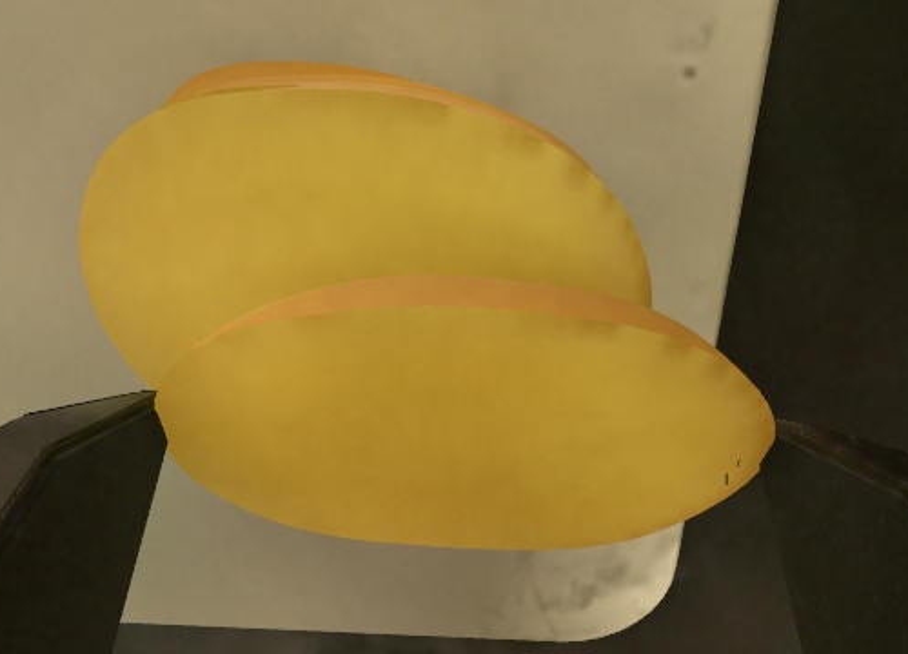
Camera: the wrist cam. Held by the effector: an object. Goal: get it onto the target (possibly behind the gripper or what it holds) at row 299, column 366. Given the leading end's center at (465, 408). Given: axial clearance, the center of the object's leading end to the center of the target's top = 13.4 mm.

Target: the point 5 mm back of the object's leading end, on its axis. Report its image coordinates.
(464, 445)

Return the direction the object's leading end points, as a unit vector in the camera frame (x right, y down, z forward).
[0.02, -0.78, 0.62]

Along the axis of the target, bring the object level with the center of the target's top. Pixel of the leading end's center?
(465, 354)

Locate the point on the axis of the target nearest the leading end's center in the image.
(354, 349)

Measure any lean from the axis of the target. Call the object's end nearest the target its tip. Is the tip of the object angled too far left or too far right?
Too far left

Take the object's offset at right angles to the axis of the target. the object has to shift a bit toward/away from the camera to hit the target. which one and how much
toward, 6.1 mm

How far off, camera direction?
6.1 mm too far from the camera.

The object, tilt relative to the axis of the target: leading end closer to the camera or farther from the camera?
closer

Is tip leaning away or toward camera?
toward
